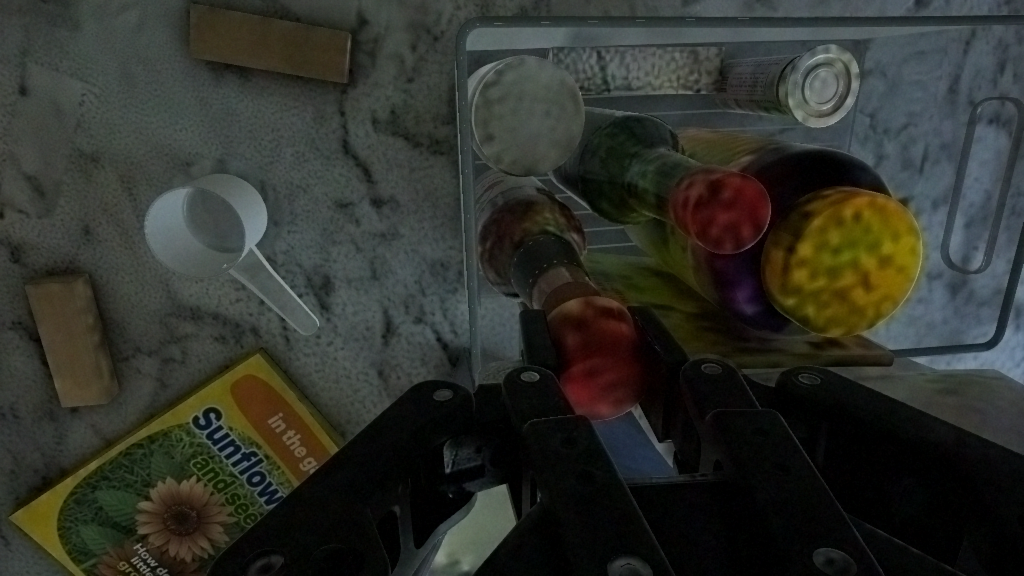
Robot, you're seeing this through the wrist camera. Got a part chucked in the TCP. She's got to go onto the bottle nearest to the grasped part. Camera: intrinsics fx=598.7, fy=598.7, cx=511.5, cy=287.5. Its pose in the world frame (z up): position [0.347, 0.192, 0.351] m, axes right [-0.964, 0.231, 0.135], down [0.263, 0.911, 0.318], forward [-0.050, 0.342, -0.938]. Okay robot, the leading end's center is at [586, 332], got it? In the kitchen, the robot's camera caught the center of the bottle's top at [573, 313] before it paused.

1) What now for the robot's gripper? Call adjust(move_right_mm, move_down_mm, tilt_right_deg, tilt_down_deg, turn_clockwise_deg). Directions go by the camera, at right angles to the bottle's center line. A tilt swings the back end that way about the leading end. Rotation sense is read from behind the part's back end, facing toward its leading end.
adjust(2.4, 4.1, 3, -20, 0)
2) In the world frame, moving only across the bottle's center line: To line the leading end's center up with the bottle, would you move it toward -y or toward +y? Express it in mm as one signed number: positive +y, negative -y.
5
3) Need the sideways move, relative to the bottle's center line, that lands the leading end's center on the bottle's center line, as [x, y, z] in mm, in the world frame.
[-1.4, 4.6, 0.0]
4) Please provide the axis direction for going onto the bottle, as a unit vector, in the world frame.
[0.00, 0.00, -1.00]
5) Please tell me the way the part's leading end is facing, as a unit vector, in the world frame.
[-0.13, -0.31, -0.94]
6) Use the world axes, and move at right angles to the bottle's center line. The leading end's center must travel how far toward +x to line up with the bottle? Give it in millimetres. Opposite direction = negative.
-1
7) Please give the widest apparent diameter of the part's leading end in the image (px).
94 px
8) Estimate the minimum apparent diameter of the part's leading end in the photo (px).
68 px
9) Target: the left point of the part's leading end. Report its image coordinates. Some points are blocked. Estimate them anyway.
[539, 332]
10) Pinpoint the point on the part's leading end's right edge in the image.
[632, 331]
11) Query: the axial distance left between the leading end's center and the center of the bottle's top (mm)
25 mm
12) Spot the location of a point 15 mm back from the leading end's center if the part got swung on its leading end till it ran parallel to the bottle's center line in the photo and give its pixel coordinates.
[601, 355]
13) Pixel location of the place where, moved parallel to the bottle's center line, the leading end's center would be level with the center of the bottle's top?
[566, 301]
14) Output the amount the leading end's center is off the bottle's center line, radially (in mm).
5 mm
